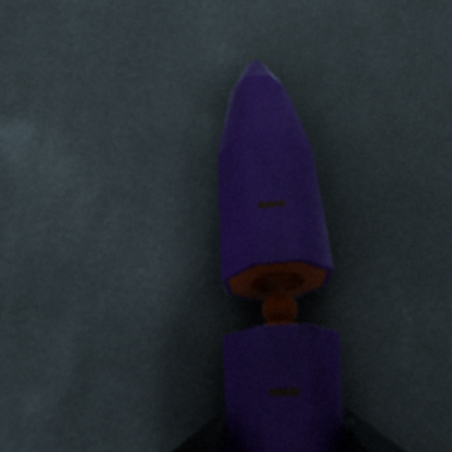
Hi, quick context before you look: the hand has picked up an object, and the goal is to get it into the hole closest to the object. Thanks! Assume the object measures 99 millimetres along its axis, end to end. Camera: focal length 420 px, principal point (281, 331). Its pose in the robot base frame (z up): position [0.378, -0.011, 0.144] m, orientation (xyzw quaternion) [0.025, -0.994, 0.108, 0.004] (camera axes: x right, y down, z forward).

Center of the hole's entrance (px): (277, 282)
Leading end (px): (279, 293)
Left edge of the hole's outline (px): (251, 285)
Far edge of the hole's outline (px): (278, 291)
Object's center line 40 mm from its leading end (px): (284, 422)
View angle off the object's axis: 70.2 deg
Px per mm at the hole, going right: 3.2
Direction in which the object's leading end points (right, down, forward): [-0.04, -0.97, 0.25]
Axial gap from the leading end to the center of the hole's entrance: 3.4 mm
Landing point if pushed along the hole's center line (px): (277, 282)
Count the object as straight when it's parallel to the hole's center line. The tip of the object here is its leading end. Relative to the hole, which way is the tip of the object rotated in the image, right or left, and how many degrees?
Right, 3.3 degrees
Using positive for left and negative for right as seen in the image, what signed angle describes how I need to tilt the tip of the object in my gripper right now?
3.3°
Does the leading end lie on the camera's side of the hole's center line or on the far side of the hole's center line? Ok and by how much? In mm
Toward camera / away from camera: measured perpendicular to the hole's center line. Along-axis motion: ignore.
Far side, 0.4 mm
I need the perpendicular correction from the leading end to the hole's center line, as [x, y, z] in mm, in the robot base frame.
[0.0, 0.0, 0.4]
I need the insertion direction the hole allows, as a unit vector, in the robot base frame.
[0.15, -0.99, -0.02]
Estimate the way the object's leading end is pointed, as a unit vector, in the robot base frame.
[0.09, -1.00, -0.04]
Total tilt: 3.5 deg
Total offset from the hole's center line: 0.4 mm
